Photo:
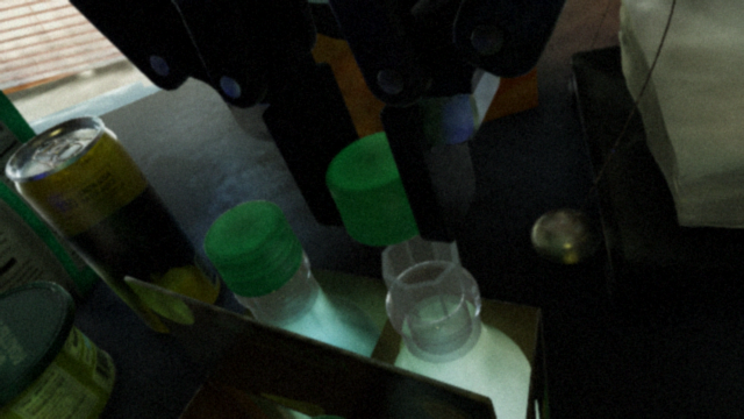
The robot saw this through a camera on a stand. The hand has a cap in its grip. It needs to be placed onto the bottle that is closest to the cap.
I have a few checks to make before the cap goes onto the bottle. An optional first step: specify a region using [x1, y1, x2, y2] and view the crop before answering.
[270, 140, 490, 360]
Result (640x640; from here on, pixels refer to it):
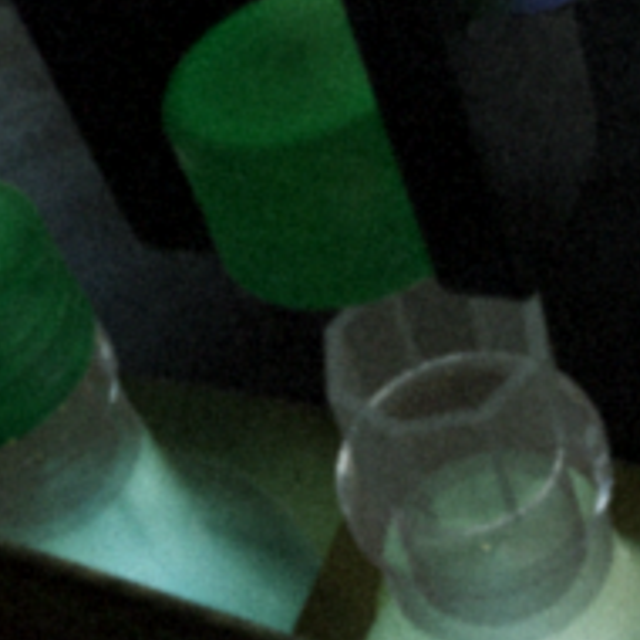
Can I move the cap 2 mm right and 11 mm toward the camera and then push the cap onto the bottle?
No. Tilt the cap's tail end 3° toward the camera, pivoting on its bottom. Then make that move, and slide it straight on.
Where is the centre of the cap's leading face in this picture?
x=361, y=217
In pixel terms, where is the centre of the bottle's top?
x=431, y=340
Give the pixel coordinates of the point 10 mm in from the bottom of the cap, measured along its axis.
x=328, y=131
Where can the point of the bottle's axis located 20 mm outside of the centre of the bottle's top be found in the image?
x=377, y=170
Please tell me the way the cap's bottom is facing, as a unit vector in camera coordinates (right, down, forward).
[0.31, 0.73, 0.61]
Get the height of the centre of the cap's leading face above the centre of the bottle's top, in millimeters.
6 mm
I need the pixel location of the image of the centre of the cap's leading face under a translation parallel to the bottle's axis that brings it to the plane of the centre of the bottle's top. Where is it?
x=376, y=262
